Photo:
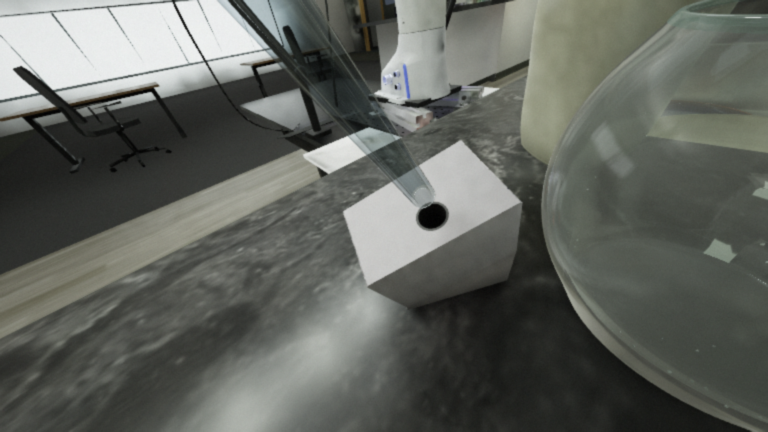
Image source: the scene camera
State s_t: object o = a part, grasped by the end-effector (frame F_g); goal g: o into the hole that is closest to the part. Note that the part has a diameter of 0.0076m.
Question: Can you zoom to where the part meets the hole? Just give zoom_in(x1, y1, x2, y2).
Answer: zoom_in(370, 130, 490, 250)
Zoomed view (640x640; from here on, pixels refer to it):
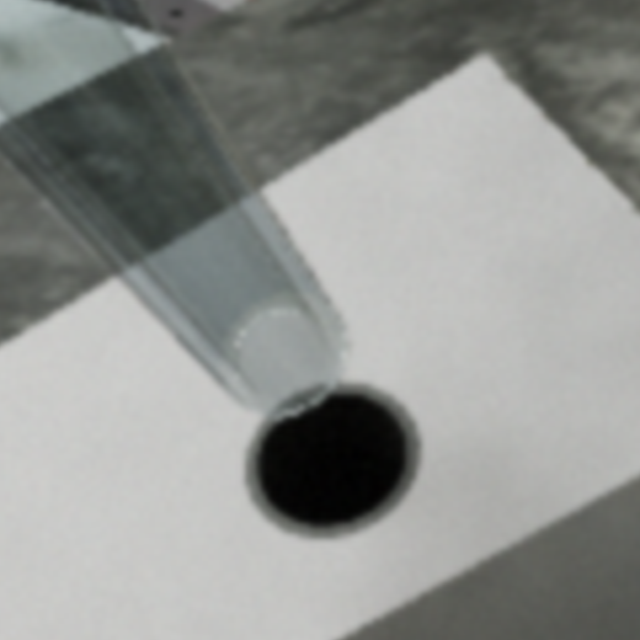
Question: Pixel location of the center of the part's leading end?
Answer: (284, 355)
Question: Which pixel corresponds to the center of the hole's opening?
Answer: (330, 457)
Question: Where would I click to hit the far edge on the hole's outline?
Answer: (302, 401)
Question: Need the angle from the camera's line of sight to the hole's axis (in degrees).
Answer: 31
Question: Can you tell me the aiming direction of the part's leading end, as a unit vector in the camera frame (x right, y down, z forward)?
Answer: [0.42, 0.28, 0.87]
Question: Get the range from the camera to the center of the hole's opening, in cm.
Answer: 8.4 cm
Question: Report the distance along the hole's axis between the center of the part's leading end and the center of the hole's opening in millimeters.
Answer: 12.3 mm
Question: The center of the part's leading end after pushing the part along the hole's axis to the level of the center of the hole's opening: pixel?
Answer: (334, 455)
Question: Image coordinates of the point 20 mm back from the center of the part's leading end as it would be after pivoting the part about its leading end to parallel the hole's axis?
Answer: (166, 119)
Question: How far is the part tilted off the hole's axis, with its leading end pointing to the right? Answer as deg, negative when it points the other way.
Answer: +5
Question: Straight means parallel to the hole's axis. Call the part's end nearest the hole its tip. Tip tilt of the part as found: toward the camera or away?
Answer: As found, the tip is tilted 11° away from the camera.
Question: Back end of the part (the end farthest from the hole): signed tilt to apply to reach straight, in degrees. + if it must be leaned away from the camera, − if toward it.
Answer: 11°
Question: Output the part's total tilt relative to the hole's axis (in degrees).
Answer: 12
